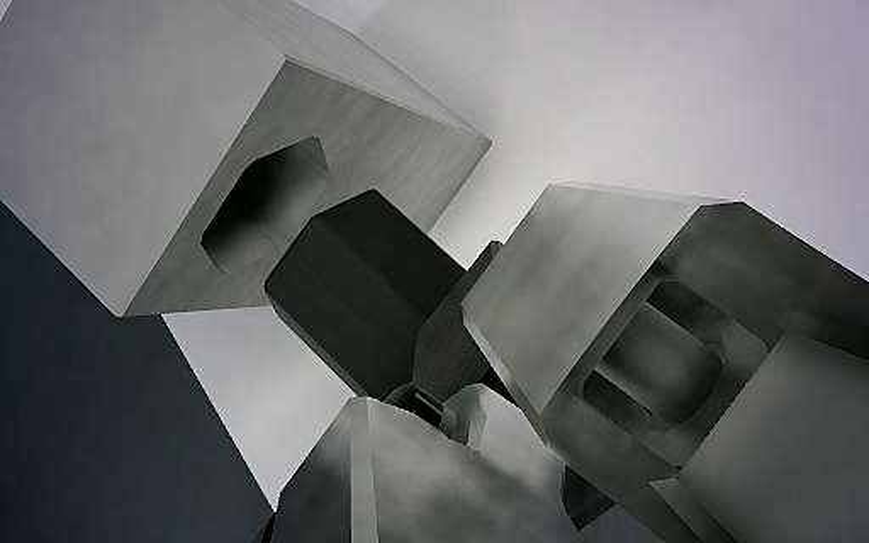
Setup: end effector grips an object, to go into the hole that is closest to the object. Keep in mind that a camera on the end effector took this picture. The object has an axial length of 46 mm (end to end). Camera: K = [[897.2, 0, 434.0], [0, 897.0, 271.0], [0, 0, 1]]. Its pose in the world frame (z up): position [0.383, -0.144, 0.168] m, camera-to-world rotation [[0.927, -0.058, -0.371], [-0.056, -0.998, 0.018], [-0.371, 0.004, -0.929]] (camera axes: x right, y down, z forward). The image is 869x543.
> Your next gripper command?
It's lined up and straight, so slide it straight in.

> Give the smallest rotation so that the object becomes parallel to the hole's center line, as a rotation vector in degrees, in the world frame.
[0, 0, 2]

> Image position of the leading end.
(322, 250)

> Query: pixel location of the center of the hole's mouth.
(269, 207)

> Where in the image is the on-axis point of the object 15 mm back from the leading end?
(400, 324)

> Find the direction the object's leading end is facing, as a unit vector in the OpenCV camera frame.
[-0.71, -0.65, 0.28]

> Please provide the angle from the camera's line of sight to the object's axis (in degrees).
67.7°

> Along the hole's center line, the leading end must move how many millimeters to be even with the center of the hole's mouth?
10.1 mm

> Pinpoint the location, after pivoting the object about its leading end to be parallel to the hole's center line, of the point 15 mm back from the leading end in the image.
(402, 321)

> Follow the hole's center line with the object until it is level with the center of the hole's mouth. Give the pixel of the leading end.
(271, 205)

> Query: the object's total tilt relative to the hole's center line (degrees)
2.0°
